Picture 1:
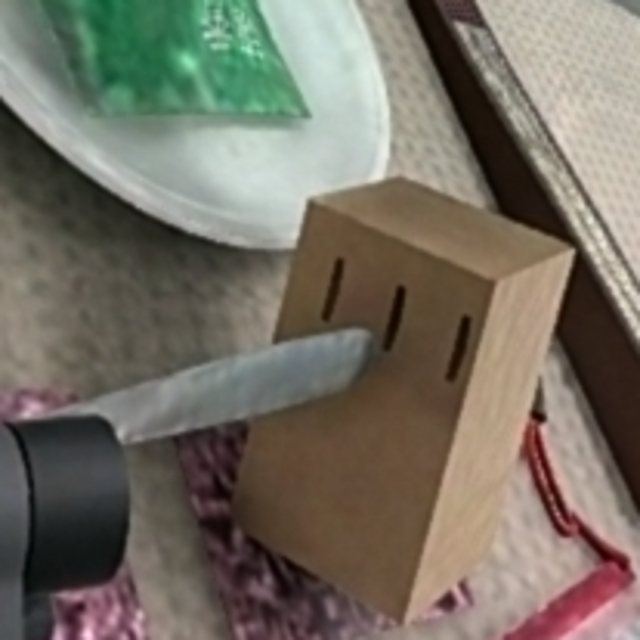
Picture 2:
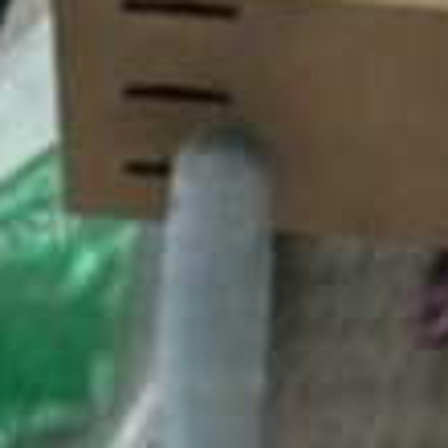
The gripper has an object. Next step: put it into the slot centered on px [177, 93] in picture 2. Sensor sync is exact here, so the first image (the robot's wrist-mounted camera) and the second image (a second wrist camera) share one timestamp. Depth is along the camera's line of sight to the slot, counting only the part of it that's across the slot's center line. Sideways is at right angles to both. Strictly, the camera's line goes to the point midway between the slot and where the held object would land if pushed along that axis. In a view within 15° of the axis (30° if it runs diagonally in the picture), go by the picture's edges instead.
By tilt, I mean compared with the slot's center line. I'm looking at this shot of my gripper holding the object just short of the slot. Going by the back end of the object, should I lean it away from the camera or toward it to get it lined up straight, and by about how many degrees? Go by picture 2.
Toward the camera, 10.3°
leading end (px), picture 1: (374, 352)
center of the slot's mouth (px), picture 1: (395, 319)
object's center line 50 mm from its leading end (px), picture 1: (189, 400)
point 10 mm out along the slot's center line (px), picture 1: (370, 329)
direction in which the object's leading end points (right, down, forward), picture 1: [0.64, 0.05, 0.77]
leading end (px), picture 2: (226, 122)
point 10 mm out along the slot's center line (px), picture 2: (171, 148)
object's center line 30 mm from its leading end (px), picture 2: (213, 331)
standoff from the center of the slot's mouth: 4 mm
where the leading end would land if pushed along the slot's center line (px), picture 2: (227, 100)
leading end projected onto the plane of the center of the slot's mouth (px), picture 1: (385, 348)
